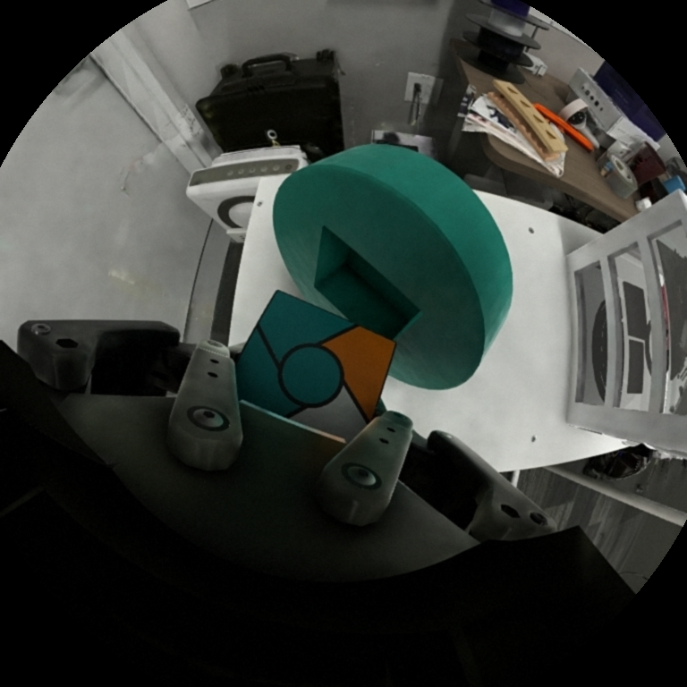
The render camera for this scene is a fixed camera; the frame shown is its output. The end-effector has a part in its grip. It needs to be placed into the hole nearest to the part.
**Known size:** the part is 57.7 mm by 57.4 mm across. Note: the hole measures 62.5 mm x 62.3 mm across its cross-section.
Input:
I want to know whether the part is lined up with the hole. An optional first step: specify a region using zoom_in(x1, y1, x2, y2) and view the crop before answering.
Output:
zoom_in(180, 160, 490, 470)
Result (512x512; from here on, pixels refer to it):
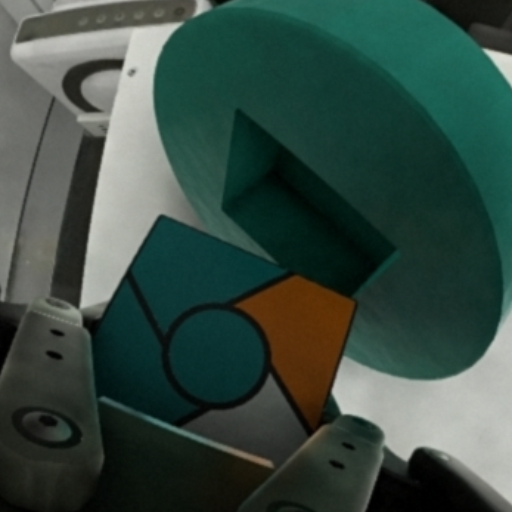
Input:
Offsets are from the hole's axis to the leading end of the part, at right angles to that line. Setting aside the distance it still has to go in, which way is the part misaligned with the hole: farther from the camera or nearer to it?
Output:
Farther
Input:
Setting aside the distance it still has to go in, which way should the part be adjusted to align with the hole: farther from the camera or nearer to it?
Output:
Nearer
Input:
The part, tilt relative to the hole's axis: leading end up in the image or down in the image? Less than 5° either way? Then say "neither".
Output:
up
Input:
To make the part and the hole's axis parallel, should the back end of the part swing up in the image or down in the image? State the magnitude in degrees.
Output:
21° up
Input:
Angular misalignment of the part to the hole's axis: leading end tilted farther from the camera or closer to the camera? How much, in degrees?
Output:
9° farther
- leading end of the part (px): [242, 296]
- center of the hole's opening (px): [292, 225]
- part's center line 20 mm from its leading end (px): [217, 352]
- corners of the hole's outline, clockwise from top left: [236, 106], [402, 253], [332, 316], [221, 209]
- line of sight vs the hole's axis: 62°
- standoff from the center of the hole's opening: 28 mm
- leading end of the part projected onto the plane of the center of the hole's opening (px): [300, 241]
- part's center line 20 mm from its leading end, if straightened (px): [196, 339]
